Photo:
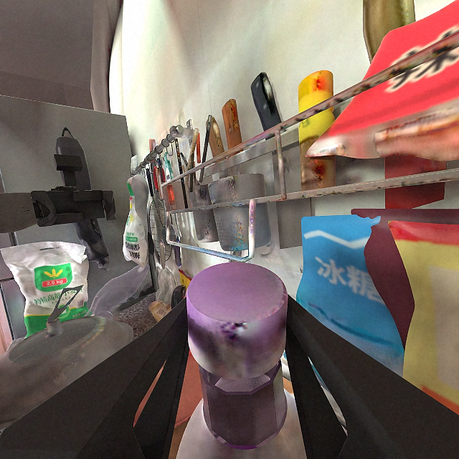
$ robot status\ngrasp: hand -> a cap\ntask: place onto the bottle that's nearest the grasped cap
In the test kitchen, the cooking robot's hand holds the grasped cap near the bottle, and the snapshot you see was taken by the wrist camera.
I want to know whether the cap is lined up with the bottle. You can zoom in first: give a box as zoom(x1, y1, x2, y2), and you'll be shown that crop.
zoom(140, 240, 340, 440)
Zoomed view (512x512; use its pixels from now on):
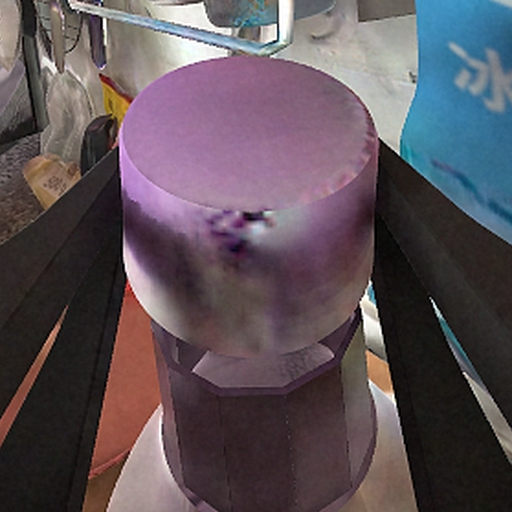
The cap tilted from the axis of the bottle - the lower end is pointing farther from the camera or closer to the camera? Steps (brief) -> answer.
If it were straight, the cap would be seen about 56° from end-on
It's seen about 43° from end-on
Its rear end leans 56 - 43 = 13° closer to the camera, so its lower end points farther from the camera
=> Farther
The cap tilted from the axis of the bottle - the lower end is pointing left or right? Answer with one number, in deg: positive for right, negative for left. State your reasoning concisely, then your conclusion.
Lower end at (247, 231)
20 mm back along its center line: (247, 149)
If it were straight, that would be at (236, 137)
The difference has a component of 9.2 px right
At about 5.2 px/mm, that's 9.2 / 5.2 = 1.8 mm
Its rear end leans asin(1.8 / 20) = 5° that way, so its lower end points left
=> -5
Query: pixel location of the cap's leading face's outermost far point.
(240, 150)
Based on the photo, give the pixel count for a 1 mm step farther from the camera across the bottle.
3.7
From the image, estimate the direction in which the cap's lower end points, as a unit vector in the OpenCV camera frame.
[0.01, 0.94, 0.33]
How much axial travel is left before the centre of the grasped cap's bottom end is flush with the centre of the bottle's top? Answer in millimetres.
14.8 mm
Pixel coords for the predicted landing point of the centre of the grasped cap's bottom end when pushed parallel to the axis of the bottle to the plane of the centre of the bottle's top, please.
(254, 298)
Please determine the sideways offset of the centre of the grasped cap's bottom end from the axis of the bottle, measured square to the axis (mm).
0.1 mm
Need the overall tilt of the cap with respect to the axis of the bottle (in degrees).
14°
